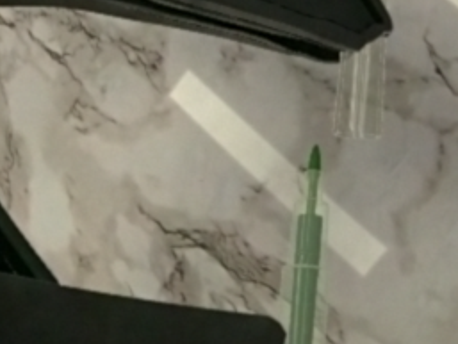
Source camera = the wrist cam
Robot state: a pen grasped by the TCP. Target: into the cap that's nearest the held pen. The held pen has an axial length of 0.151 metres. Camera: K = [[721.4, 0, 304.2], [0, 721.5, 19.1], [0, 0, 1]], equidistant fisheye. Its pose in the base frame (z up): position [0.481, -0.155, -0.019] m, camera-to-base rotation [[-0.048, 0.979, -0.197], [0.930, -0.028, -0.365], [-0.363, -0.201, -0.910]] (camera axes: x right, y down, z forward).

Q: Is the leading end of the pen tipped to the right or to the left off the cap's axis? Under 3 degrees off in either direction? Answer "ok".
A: ok
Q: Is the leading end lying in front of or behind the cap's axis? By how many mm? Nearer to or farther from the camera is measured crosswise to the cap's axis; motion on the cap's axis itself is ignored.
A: Can't tell exactly from this view: probably between 9 mm in front and 3 mm behind. A closer look or another angle would help.
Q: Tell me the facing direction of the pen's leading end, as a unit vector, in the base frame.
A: [-0.96, -0.07, -0.27]
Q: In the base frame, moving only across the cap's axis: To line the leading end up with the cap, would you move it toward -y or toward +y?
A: +y
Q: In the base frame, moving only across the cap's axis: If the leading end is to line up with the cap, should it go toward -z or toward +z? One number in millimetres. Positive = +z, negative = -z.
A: -2
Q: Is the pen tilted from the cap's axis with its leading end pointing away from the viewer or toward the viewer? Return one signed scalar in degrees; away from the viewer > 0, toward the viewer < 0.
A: 10
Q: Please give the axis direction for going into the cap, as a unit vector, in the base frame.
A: [-0.99, 0.00, -0.11]
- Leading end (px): (316, 144)
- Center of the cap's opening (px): (356, 135)
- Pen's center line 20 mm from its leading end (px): (309, 235)
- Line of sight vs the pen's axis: 72 degrees
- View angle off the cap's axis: 81 degrees
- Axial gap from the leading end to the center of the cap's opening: 3 mm
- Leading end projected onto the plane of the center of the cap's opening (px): (317, 132)
